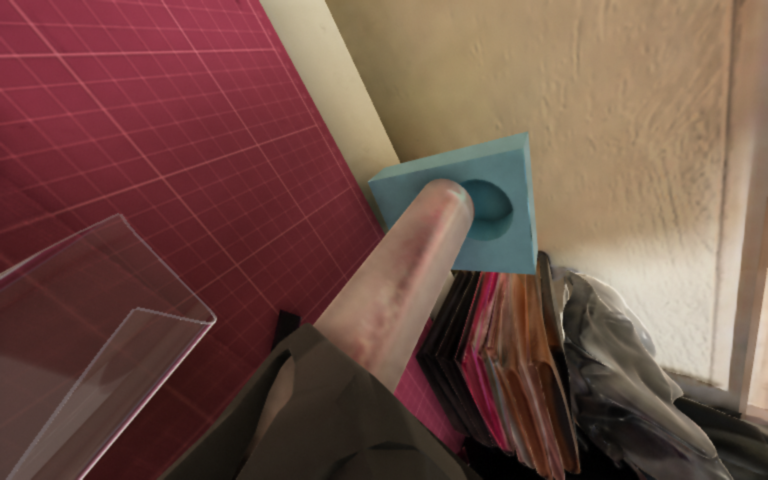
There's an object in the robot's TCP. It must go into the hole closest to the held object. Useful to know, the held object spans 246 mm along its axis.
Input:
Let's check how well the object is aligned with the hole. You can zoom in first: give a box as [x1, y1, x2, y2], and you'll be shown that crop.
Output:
[310, 90, 610, 390]
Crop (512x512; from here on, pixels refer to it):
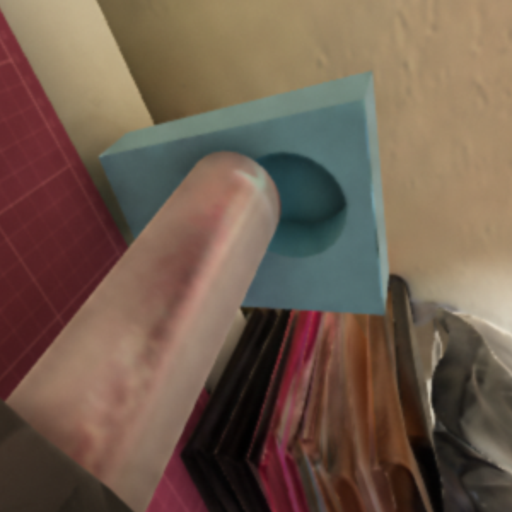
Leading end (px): (233, 200)
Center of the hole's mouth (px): (286, 209)
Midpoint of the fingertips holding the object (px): (33, 465)
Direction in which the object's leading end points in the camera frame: [0.49, -0.60, 0.63]
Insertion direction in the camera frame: [0.48, -0.60, 0.64]
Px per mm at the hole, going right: 2.6
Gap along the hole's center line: 2.1 mm
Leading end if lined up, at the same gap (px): (285, 211)
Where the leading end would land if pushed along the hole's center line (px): (234, 198)

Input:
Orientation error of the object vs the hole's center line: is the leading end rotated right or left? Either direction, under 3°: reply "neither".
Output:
neither

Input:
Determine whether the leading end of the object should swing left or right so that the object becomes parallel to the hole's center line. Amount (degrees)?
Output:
Left, 1°

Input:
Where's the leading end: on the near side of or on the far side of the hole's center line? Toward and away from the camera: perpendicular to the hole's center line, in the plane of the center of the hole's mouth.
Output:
Far side

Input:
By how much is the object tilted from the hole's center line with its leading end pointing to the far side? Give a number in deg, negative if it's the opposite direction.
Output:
-1

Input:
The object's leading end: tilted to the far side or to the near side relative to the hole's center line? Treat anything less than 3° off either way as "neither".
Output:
neither
